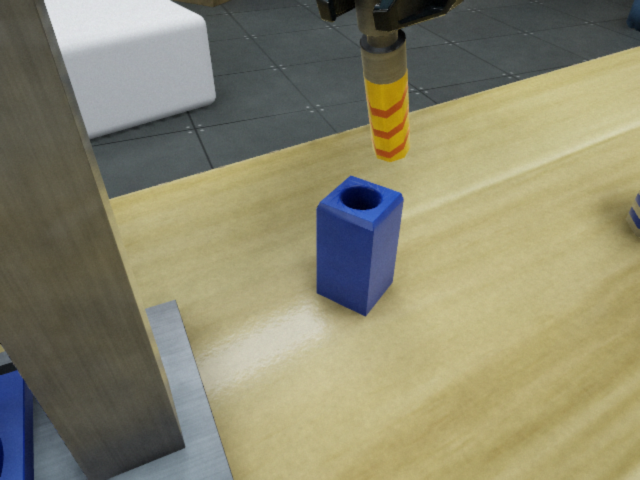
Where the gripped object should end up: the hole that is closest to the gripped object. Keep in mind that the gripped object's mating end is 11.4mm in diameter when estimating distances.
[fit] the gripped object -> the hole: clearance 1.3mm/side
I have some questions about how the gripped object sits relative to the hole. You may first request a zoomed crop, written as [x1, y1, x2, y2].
[280, 0, 540, 260]
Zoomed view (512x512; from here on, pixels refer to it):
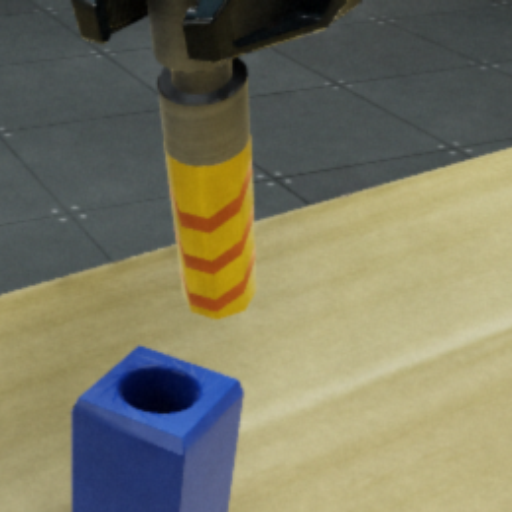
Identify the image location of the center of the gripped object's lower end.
(219, 293)
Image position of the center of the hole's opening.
(159, 388)
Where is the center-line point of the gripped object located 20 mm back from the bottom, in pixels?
(211, 200)
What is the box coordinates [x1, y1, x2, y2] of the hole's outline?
[119, 366, 199, 411]
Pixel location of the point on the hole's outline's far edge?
(162, 366)
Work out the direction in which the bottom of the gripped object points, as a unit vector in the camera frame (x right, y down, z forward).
[0.17, 0.55, 0.82]
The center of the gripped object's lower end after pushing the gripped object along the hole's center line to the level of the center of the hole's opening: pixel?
(207, 403)
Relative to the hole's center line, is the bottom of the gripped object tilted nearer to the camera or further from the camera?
Further
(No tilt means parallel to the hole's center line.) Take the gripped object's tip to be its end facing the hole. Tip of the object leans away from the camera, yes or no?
Yes
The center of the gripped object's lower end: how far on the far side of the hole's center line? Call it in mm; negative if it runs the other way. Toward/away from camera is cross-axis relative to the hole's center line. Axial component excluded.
-4
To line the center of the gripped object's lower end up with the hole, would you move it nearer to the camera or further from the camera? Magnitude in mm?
4 mm further
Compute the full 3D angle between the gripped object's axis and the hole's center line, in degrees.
19
